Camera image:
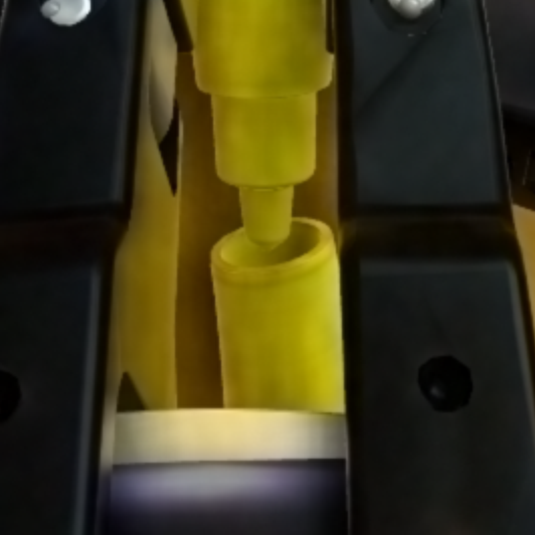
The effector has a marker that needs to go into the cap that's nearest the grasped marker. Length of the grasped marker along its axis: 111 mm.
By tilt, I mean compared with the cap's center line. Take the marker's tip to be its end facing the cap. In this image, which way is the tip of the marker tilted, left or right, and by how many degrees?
Left, 8 degrees

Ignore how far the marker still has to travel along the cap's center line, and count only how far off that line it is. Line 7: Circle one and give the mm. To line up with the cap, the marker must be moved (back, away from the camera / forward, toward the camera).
Back, away from the camera, 8 mm
